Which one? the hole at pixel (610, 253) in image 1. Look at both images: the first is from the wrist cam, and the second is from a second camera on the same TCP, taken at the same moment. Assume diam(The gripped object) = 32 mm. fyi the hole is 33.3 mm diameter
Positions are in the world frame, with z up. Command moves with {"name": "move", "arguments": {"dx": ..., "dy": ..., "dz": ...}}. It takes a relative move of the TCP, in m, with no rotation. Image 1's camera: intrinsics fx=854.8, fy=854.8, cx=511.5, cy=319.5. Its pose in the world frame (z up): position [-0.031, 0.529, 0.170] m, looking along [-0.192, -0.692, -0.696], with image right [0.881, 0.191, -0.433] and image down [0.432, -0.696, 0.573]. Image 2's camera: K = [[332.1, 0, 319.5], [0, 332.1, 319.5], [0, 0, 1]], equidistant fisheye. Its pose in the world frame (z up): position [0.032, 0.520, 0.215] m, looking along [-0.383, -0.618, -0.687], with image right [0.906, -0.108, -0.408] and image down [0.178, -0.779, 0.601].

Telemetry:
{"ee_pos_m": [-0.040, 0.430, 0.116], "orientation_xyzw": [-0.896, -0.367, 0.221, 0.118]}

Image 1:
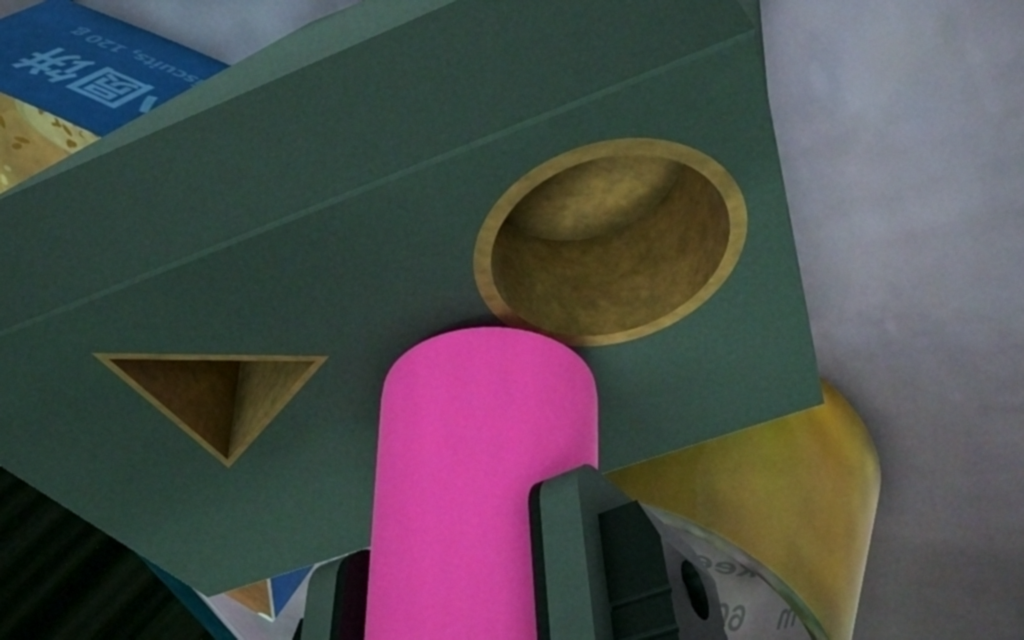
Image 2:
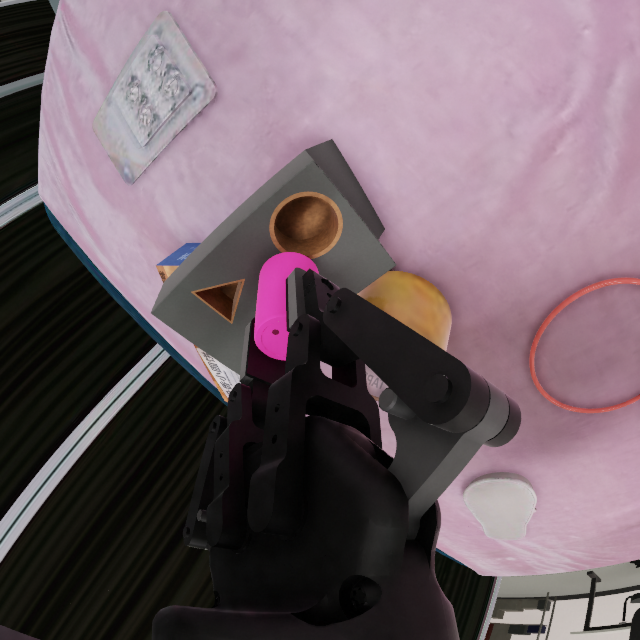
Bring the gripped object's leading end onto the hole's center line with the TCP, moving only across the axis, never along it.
{"name": "move", "arguments": {"dx": 0.011, "dy": 0.025, "dz": -0.007}}
